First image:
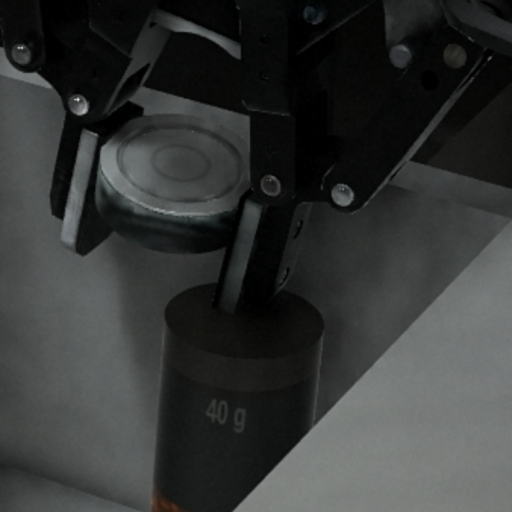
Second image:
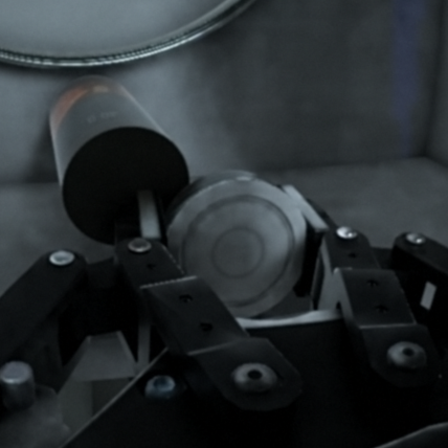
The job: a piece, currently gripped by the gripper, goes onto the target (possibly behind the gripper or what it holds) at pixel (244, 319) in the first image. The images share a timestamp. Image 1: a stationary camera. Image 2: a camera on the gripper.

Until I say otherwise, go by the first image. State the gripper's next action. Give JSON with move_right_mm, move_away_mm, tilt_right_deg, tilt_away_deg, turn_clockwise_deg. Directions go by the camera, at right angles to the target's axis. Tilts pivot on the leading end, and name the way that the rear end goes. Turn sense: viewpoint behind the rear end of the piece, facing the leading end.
{"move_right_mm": 19.9, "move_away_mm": -18.2, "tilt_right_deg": -3, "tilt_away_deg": 12, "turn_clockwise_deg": 0}
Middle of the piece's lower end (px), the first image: (174, 202)
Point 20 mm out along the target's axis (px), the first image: (250, 247)
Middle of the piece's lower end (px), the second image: (227, 238)
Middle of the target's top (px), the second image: (127, 188)
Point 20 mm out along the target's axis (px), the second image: (140, 216)
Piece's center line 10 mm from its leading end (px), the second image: (235, 249)
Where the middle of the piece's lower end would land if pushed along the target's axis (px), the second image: (204, 208)
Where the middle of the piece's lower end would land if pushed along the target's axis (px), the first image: (168, 278)
